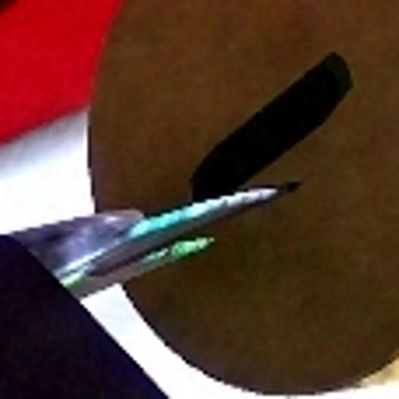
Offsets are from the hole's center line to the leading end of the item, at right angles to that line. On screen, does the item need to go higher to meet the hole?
Yes
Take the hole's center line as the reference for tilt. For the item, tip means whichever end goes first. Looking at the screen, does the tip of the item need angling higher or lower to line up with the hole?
Lower
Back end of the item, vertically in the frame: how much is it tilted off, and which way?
11°, down
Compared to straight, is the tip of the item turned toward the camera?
No
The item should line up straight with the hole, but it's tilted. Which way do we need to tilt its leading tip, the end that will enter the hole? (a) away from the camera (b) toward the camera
b
